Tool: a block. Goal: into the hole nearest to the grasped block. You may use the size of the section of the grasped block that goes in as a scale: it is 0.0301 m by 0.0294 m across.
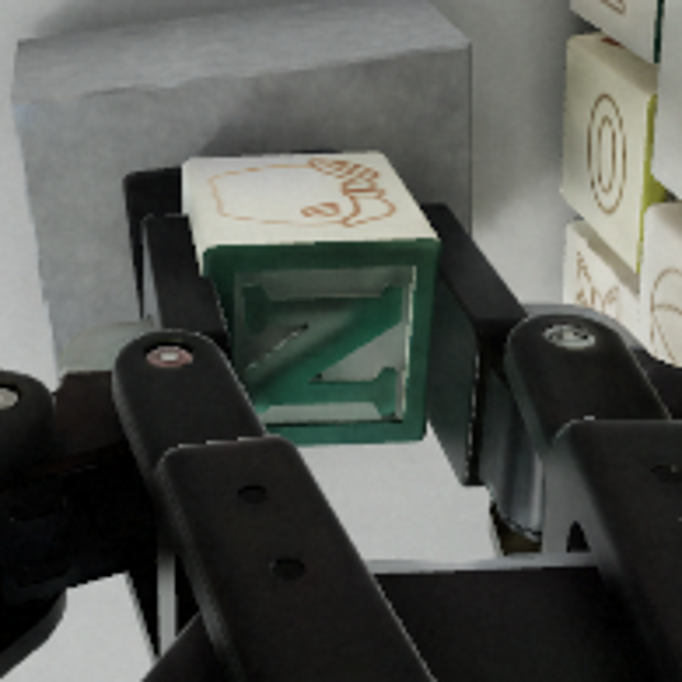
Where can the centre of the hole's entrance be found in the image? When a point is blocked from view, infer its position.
(238, 258)
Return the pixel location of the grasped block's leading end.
(280, 246)
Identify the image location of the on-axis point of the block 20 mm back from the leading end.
(305, 311)
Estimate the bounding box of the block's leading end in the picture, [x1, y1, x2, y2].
[181, 148, 385, 337]
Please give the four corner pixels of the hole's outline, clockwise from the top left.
(121, 173), (338, 145), (348, 337), (146, 363)
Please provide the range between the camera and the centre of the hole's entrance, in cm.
18.3 cm
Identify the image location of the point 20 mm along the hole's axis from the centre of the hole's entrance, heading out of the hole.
(258, 325)
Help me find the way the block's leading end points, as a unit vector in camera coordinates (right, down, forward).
[-0.03, -0.40, 0.92]
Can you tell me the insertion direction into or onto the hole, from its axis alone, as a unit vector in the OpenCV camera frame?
[-0.03, -0.40, 0.91]
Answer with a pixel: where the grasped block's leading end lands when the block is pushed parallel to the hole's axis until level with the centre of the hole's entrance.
(280, 245)
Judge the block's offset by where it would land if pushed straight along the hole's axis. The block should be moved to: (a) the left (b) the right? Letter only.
a
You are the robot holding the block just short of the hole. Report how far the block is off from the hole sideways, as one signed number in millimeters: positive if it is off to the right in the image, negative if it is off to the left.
+6.5 mm
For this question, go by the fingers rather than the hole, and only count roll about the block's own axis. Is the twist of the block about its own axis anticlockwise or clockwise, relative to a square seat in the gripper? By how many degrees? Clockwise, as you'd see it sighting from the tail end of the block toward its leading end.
0.1° clockwise
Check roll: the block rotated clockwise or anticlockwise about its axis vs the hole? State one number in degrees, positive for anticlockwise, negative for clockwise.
-5.4
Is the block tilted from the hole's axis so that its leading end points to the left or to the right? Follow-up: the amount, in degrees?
0.2° right
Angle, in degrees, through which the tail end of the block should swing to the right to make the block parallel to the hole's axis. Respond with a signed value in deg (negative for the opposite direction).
0.2
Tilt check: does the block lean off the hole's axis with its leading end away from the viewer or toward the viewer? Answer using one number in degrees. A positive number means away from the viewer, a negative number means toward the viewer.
0.2
